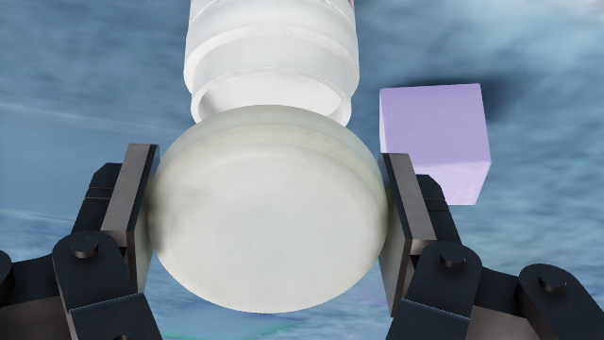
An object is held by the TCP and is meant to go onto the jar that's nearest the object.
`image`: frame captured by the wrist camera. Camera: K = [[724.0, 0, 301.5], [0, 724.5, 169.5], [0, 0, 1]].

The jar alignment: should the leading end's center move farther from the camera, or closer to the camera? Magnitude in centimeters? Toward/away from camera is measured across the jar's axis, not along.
farther, 1.28 cm

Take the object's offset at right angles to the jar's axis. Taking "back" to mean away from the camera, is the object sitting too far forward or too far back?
too far forward

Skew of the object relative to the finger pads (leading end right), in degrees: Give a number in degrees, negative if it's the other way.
0.1

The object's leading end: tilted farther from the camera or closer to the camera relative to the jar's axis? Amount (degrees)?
farther, 25.5°

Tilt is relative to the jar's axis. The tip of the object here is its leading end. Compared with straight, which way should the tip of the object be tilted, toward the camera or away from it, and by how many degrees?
Toward the camera, 25.5°
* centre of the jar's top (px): [271, 113]
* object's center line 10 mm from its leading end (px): [268, 228]
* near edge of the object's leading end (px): [269, 103]
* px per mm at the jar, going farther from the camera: 1.9
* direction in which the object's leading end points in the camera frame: [-0.03, -0.61, 0.79]
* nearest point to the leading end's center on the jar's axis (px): [270, 221]
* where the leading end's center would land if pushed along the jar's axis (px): [270, 88]
